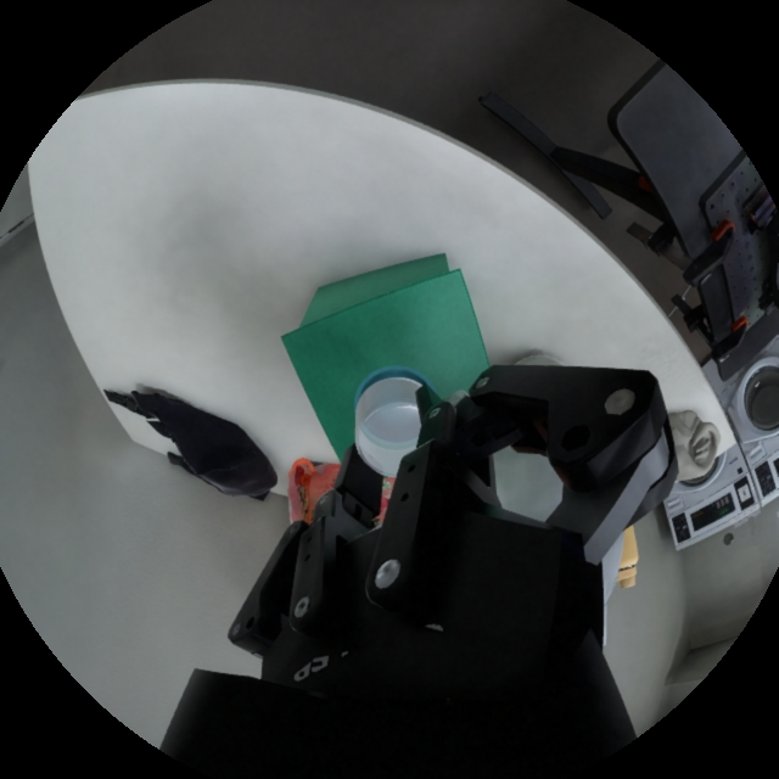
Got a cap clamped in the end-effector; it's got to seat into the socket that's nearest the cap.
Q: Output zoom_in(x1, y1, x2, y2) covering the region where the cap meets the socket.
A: zoom_in(330, 340, 470, 480)
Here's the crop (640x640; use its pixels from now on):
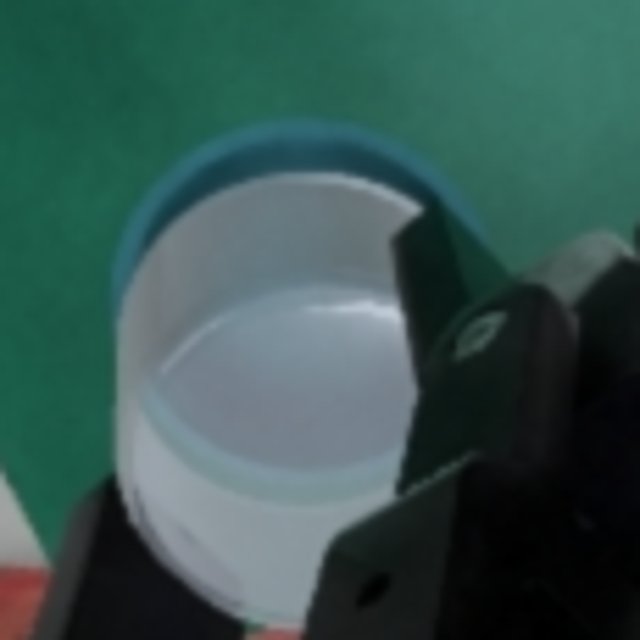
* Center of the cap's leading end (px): [306, 352]
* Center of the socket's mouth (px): [305, 312]
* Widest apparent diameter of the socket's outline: 354 px
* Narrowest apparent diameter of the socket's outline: 330 px
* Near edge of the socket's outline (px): [306, 137]
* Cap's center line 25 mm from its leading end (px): [322, 463]
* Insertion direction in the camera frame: [0.03, -0.33, 0.94]
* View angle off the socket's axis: 23°
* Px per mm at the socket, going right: 7.6
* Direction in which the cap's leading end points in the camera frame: [-0.04, -0.38, 0.93]
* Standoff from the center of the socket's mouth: 1.66 cm
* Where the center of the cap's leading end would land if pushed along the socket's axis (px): [306, 299]
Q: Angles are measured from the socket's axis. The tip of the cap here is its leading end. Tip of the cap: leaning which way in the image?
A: Left
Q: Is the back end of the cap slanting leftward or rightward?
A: It slants rightward.
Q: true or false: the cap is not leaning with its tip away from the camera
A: true
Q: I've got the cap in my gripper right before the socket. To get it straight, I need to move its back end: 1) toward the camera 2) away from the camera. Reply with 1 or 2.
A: 1
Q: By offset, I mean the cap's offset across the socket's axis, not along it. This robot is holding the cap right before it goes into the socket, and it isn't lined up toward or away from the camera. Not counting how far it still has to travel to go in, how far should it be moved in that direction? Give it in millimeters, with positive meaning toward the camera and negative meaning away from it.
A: -2.0 mm
